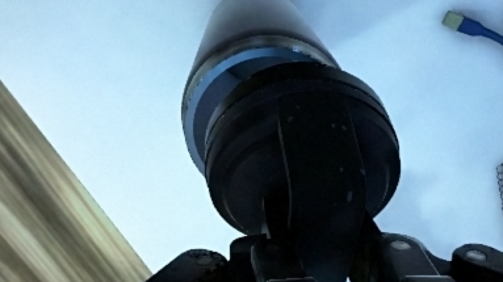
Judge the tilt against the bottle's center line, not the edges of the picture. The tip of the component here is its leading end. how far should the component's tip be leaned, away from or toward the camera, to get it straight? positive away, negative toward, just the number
+16°
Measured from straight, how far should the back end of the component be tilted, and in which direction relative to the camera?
16°, toward the camera
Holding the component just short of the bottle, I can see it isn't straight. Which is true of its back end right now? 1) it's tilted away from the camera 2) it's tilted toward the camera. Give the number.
1
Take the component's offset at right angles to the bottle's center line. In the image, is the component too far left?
No
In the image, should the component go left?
Yes
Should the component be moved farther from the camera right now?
Yes
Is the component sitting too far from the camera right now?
No
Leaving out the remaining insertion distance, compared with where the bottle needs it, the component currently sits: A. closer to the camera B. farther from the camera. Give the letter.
A
